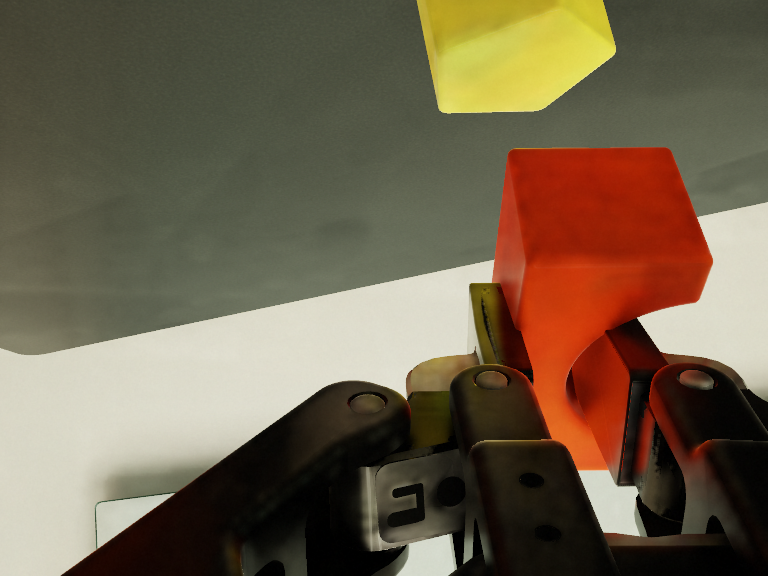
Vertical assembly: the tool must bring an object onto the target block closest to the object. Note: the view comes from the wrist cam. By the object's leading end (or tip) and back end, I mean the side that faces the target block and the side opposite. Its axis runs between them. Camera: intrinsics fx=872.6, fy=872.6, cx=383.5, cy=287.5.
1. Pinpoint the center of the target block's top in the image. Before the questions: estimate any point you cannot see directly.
(520,71)
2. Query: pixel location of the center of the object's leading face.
(564,265)
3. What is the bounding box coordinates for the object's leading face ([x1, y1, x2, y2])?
[480, 144, 672, 361]
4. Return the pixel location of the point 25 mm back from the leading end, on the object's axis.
(585,362)
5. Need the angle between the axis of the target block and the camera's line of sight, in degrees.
60°
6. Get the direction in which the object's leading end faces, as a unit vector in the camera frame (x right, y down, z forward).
[-0.01, -0.72, 0.69]
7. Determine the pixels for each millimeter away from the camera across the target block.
2.4
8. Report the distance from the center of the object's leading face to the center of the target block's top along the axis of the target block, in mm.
43.6 mm
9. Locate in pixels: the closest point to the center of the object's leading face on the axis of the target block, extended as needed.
(562,261)
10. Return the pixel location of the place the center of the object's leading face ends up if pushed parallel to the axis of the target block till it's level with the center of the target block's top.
(523,78)
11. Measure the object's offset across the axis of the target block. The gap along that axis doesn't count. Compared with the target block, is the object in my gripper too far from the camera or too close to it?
It's too far from the camera.
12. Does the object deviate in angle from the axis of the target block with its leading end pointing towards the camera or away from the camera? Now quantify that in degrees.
away, 27°
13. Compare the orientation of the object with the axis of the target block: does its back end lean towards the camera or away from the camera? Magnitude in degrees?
towards, 27°
